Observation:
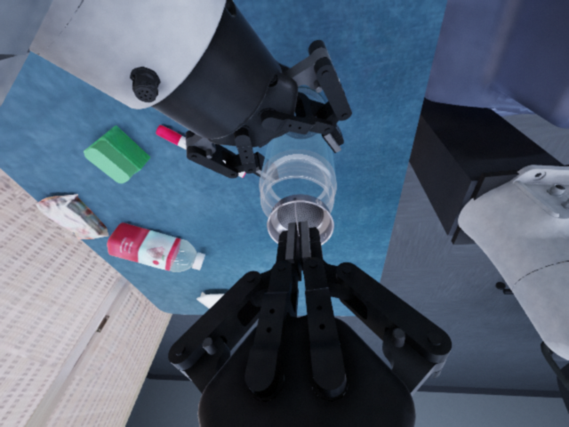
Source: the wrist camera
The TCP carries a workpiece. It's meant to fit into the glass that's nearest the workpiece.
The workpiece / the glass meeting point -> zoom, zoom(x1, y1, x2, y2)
zoom(200, 130, 350, 280)
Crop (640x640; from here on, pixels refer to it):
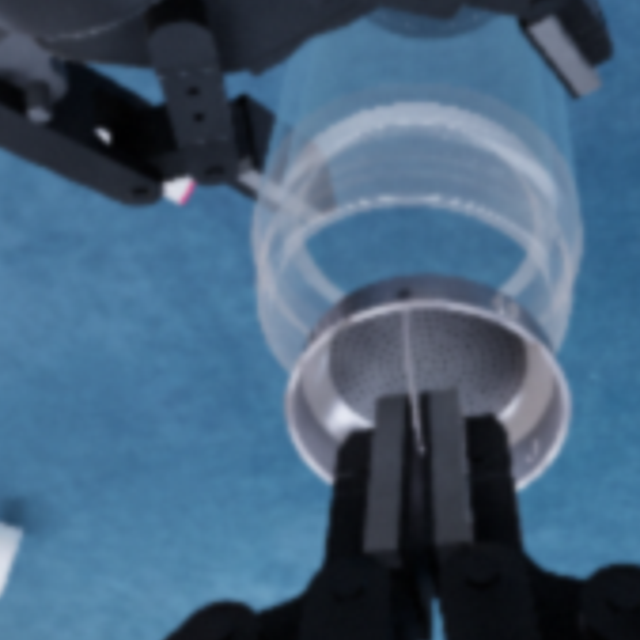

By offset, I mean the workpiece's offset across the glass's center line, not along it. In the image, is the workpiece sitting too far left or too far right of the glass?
Right

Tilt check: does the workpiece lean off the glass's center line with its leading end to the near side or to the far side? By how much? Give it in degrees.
Far side, 6 deg

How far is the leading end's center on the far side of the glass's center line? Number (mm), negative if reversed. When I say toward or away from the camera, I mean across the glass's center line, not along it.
0

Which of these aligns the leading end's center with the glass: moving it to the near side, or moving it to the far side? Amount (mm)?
0 mm
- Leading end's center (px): (427, 365)
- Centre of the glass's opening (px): (411, 320)
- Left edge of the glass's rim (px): (272, 314)
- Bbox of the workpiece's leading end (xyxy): [316, 273, 539, 445]
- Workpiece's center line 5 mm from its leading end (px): (426, 382)
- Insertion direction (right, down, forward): [0.07, -0.70, 0.71]
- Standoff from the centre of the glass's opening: 12 mm
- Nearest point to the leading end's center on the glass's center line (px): (409, 364)
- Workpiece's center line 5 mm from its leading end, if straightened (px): (426, 384)
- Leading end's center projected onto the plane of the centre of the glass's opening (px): (428, 320)
